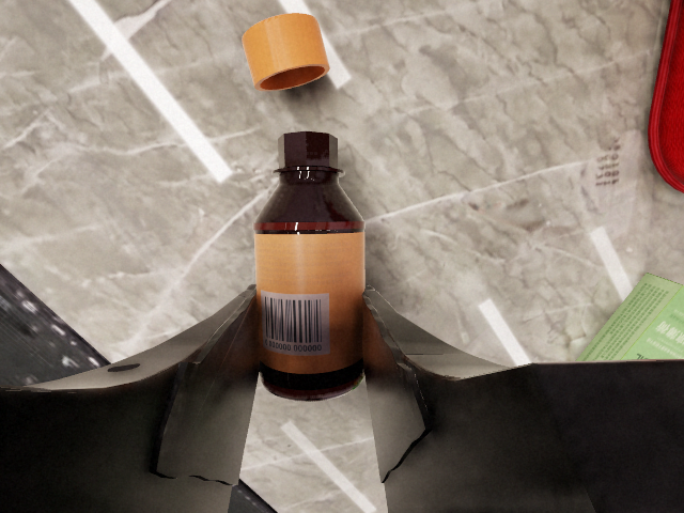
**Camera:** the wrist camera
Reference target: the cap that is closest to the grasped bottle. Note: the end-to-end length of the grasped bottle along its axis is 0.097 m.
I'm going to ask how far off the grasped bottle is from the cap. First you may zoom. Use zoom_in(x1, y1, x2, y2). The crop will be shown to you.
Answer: zoom_in(100, 20, 430, 350)
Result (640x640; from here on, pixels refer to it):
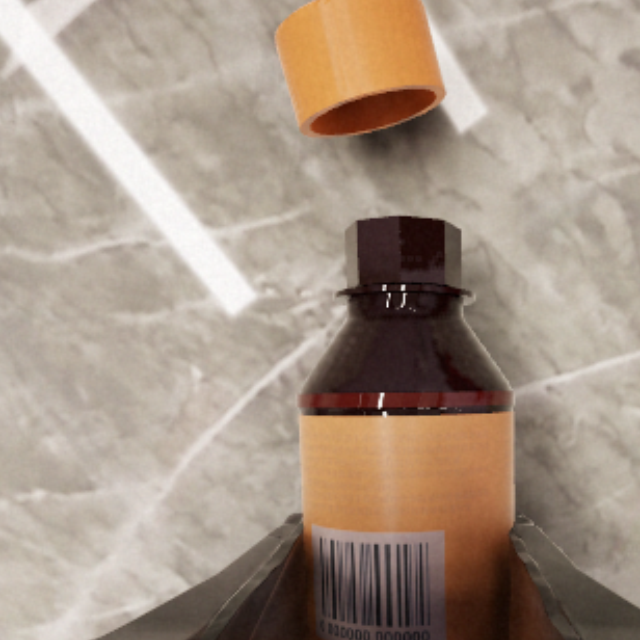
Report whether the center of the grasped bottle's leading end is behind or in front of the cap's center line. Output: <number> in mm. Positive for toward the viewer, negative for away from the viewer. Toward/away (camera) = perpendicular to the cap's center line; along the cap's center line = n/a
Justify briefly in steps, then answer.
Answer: Leading end at (403, 229), cap at (373, 113)
Gap along the axis ≈ 20.9 mm
Pushed straight in, it lands at (372, 115)
Its miss has a component of 2.3 px away from the viewer
Scale that way ≈ 1.34 px/mm
Offset = 2.3 / 1.34 = 1.7 mm
=> -1.7
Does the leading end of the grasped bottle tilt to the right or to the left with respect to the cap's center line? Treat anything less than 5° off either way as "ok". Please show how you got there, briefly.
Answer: Leading end at (403, 229)
50 mm back along its center line: (408, 477)
If it were straight, that would be at (465, 461)
The difference has a component of 56.7 px to the left
At about 4.67 px/mm, that's 56.7 / 4.67 = 12.1 mm
Its rear end leans asin(12.1 / 50) = 14° that way, so its leading end points to the right
=> right
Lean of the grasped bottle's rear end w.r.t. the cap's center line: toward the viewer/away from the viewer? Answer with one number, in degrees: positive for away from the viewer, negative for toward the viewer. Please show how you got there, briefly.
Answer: If it were straight, the grasped bottle would be seen about 86° from end-on
It's seen about 76° from end-on
Its rear end leans 86 - 76 = 10° toward the viewer, so its leading end points away from the viewer
=> -10
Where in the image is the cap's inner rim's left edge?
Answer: (310, 129)
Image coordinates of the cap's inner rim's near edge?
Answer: (368, 95)
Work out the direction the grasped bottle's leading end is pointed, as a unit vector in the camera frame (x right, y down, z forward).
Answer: [-0.01, -0.99, -0.11]
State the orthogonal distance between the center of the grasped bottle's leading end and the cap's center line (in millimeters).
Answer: 1.7 mm
